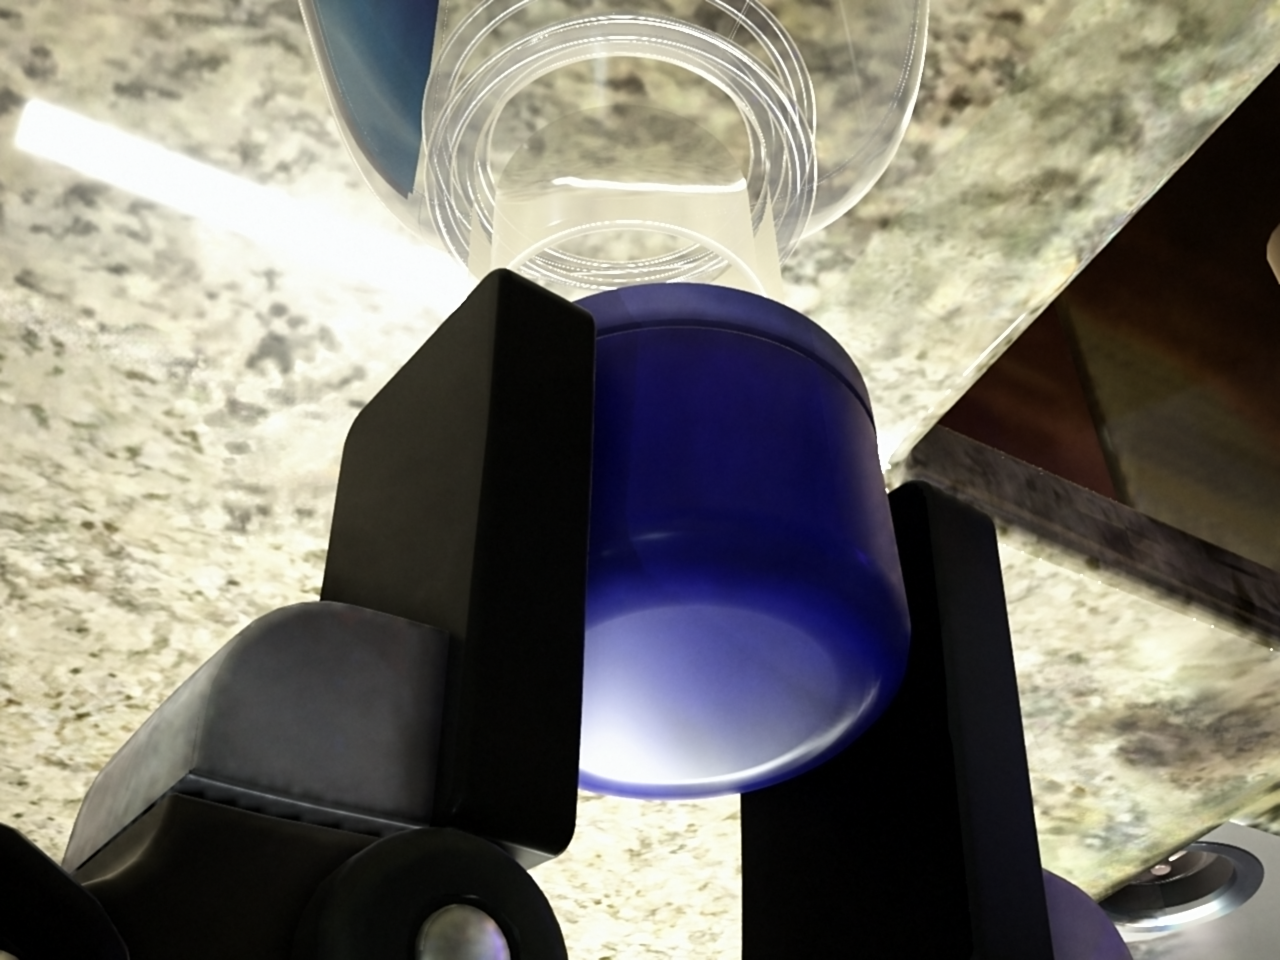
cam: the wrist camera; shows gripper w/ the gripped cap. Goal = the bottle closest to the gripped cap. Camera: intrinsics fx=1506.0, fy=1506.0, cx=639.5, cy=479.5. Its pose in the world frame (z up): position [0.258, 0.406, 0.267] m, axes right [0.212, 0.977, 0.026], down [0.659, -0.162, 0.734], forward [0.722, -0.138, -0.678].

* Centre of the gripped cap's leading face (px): (665, 438)
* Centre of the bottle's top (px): (625, 340)
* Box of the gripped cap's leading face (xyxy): [458, 278, 870, 569]
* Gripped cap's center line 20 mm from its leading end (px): (681, 657)
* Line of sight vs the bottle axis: 42°
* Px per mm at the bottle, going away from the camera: 9.6
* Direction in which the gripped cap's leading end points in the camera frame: [-0.04, -0.74, 0.68]
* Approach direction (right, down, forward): [-0.03, -0.73, 0.68]
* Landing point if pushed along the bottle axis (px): (661, 357)
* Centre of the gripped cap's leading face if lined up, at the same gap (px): (627, 421)
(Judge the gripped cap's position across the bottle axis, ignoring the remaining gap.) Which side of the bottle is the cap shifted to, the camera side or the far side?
The far side, 1.9 mm.
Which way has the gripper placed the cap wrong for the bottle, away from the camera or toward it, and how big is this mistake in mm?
Away from the camera, 1.9 mm.
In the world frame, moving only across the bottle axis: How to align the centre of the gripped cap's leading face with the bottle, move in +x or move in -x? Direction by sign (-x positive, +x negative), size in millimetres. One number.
2.4
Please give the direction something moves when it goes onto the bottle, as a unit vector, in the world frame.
[0.00, 0.00, -1.00]
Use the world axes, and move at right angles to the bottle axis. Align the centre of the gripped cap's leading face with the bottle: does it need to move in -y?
Yes
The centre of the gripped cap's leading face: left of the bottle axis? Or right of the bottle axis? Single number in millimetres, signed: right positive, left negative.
2.7
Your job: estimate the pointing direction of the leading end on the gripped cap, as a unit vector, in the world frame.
[-0.01, -0.02, -1.00]
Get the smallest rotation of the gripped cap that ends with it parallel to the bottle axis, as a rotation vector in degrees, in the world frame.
[1, 0, 0]
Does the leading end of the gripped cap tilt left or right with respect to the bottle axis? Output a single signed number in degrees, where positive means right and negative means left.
-1
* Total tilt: 1°
